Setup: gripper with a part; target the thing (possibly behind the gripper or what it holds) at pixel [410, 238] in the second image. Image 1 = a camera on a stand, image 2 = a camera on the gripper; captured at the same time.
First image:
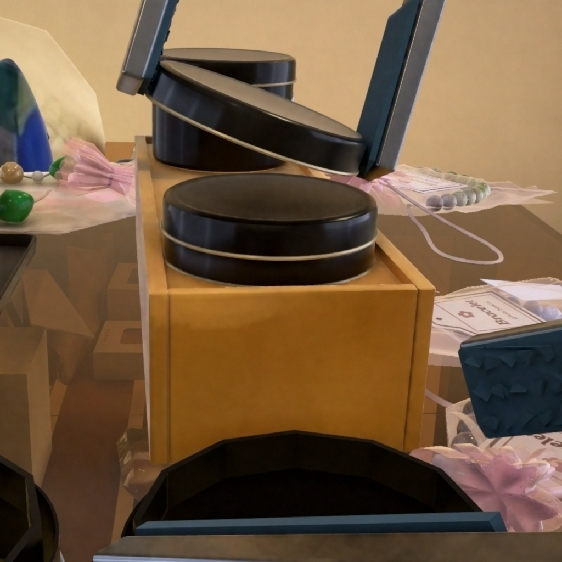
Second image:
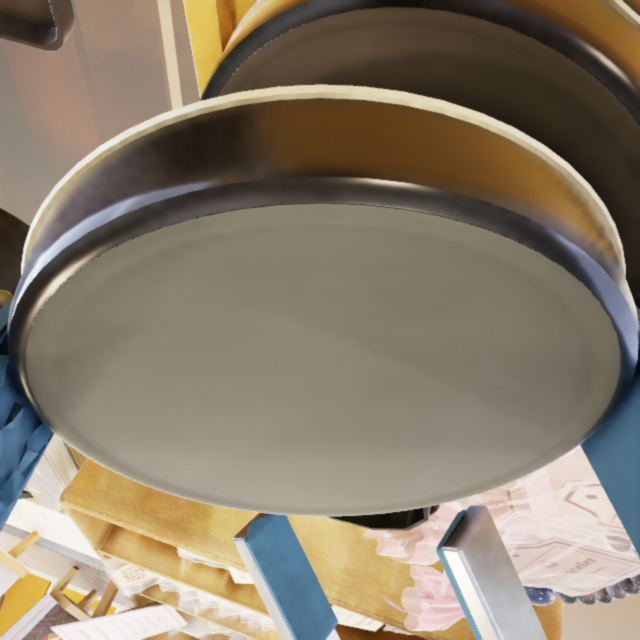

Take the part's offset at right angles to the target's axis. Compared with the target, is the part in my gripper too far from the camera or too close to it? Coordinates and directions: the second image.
It's too far from the camera.

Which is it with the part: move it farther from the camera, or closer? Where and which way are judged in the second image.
Move it closer to the camera, 1.7 mm.

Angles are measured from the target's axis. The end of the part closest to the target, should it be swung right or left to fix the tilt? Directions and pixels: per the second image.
It should be swung right.

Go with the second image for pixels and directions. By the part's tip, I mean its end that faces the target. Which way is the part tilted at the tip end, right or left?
Left
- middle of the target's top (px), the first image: [270, 194]
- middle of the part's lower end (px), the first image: [252, 132]
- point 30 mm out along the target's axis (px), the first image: [274, 94]
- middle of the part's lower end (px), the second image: [322, 335]
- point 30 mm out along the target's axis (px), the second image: [343, 427]
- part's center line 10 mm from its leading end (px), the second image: [322, 409]
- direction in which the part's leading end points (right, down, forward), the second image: [0.01, -0.79, 0.61]
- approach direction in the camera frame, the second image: [0.32, -0.75, 0.58]
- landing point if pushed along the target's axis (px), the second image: [366, 230]
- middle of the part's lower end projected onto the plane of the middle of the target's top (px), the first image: [251, 194]

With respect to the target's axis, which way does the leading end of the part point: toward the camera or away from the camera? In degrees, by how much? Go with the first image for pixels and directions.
toward, 2 deg

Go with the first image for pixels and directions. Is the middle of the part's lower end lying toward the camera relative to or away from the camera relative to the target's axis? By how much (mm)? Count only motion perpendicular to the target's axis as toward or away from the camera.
toward, 1.4 mm
